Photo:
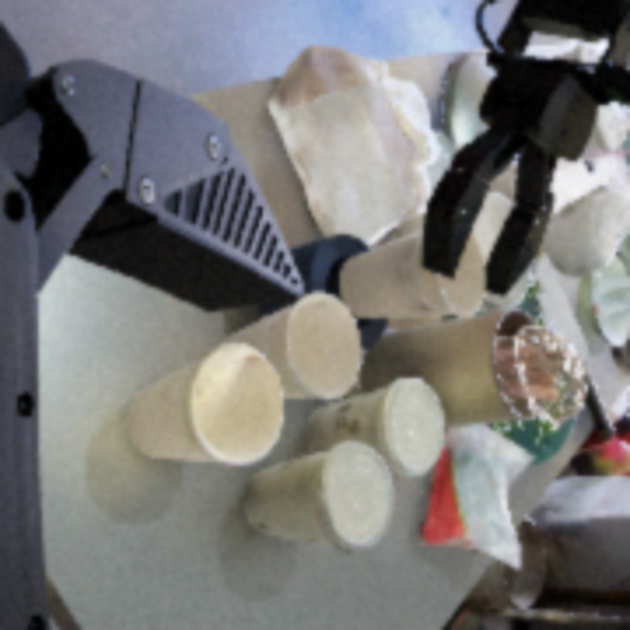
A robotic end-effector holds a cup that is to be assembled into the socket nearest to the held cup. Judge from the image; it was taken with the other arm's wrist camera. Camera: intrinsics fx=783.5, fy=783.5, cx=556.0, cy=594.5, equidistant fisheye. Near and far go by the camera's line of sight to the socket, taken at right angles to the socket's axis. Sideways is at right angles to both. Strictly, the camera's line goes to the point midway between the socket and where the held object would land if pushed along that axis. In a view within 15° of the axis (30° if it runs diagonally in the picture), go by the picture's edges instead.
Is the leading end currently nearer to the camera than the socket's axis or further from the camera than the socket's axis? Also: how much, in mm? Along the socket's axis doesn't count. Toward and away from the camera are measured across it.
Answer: Can't tell exactly from this view: probably between 11.0 mm nearer and 8.0 mm further. I'd look again from closer, or from another side.
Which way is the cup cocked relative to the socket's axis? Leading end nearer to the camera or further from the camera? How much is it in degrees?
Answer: 4° nearer
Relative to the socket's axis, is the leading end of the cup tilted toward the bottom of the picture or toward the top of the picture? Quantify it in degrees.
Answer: 1° up
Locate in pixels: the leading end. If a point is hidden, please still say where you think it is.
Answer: [358, 287]
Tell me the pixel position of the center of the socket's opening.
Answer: [352, 292]
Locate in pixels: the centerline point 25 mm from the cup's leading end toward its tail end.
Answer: [382, 282]
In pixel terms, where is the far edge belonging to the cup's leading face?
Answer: [375, 283]
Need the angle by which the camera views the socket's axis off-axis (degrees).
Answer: 50
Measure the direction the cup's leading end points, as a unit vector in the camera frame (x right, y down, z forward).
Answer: [-0.92, -0.03, 0.39]
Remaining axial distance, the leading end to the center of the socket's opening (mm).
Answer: Can't tell exactly from this far: probably 0 to 16 mm. A closer look would help.
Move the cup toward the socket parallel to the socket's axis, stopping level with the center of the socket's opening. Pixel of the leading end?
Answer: [355, 288]
